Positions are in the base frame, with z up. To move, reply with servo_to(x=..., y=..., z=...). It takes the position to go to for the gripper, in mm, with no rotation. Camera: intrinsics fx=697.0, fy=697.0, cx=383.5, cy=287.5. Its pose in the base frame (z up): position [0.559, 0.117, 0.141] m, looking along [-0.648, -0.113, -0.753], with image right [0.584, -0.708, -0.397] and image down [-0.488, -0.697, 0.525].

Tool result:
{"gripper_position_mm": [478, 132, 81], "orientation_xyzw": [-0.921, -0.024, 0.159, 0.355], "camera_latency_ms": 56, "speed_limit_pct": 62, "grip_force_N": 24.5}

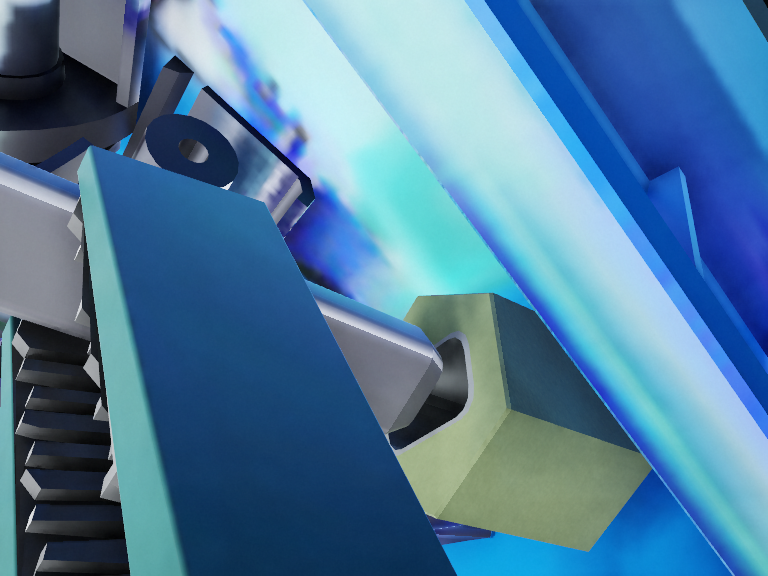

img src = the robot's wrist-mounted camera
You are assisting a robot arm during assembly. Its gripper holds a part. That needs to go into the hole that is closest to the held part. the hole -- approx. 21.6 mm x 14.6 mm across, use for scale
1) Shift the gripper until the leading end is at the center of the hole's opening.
servo_to(x=476, y=130, z=79)
